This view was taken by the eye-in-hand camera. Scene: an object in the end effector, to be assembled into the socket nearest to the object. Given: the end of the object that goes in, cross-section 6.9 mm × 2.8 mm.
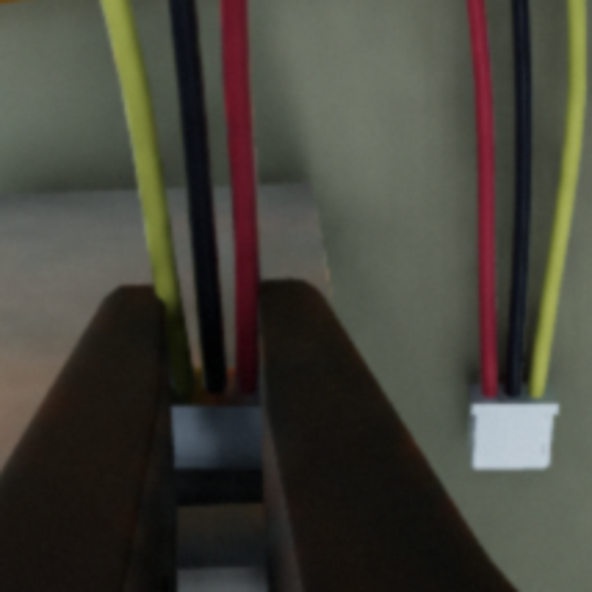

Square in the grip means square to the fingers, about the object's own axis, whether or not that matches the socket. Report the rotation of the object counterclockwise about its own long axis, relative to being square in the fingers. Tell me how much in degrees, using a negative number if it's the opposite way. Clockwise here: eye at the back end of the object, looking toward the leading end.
-2.3
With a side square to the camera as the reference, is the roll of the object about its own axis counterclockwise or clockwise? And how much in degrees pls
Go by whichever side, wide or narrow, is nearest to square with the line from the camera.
3.0 degrees clockwise
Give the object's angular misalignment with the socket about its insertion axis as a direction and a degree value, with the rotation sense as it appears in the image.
clockwise 3.5 deg
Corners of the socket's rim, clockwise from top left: (148, 459), (291, 454), (297, 501), (148, 507)
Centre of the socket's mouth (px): (221, 480)
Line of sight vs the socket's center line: 55.1 degrees
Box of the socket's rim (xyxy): [148, 454, 297, 507]
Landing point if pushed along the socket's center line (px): (220, 500)
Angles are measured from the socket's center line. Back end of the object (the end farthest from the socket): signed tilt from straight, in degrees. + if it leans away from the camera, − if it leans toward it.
-21.7°
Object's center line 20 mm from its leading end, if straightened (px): (206, 137)
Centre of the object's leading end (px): (218, 452)
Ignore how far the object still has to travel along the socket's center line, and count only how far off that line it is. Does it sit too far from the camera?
No.
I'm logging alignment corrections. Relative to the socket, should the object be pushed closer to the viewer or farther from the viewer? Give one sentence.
It should be pushed farther from the viewer.
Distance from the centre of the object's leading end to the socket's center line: 2 mm
